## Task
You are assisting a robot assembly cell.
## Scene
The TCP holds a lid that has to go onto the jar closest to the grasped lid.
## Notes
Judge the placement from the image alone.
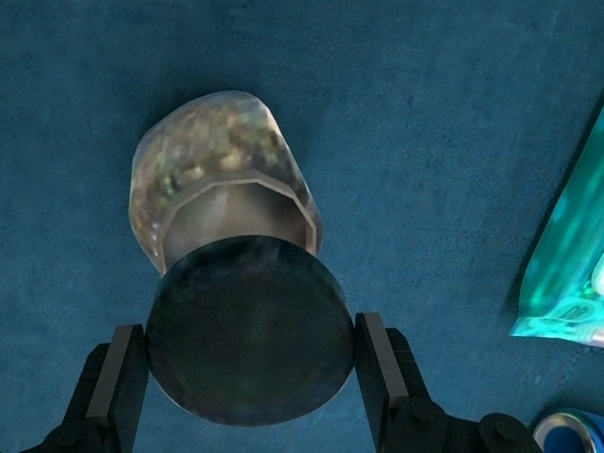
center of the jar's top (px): (239, 254)
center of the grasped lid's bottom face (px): (253, 323)
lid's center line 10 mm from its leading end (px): (253, 344)
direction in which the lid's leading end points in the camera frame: [-0.10, -0.48, 0.87]
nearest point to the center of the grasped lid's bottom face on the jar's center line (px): (251, 301)
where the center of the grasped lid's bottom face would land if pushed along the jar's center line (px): (241, 274)
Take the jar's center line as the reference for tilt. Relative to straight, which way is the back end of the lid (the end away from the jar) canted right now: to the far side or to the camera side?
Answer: Far side
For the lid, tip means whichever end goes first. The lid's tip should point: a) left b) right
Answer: a
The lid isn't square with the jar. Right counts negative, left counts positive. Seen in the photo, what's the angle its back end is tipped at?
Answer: 8°
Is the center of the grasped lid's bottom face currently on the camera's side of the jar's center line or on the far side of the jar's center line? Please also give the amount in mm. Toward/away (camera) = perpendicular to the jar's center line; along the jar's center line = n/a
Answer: 8.8 mm to the far side
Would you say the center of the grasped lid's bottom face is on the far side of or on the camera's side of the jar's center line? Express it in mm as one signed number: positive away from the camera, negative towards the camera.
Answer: 8.8
